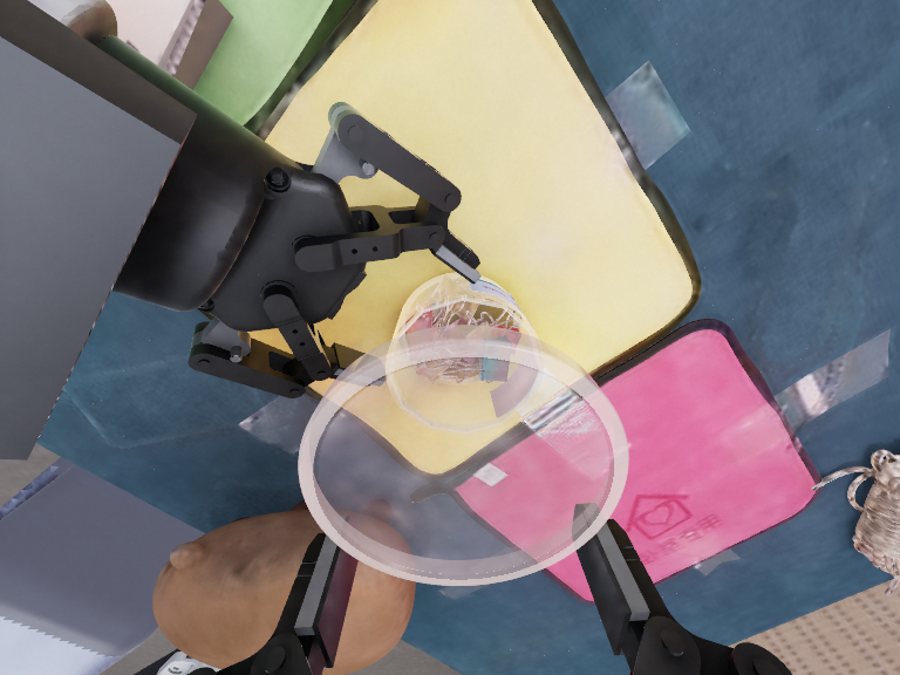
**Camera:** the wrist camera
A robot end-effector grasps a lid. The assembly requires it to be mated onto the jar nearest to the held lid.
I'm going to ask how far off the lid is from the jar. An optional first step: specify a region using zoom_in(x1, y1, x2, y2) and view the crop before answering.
zoom_in(110, 40, 620, 550)
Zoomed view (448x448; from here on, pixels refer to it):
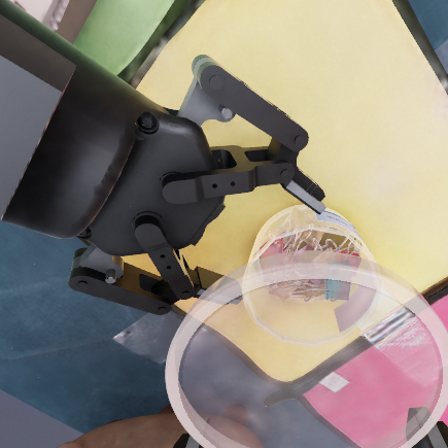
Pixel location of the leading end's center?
x=309, y=373
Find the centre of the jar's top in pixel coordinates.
x=311, y=292
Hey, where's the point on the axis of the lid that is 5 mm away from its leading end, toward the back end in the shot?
x=310, y=383
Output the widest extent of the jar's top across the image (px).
133
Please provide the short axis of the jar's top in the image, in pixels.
116
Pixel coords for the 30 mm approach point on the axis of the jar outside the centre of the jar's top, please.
x=315, y=317
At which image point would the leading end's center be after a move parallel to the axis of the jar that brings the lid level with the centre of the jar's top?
x=300, y=271
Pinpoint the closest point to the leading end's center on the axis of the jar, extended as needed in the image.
x=328, y=402
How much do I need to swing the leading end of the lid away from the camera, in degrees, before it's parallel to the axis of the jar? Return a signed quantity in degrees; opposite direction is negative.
0
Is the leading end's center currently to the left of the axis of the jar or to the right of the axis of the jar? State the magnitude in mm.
5.8 mm left
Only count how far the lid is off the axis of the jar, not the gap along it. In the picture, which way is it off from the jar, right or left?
left
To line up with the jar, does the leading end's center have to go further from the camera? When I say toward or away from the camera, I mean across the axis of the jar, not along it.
Yes
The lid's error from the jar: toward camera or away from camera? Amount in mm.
Toward camera, 16.6 mm.
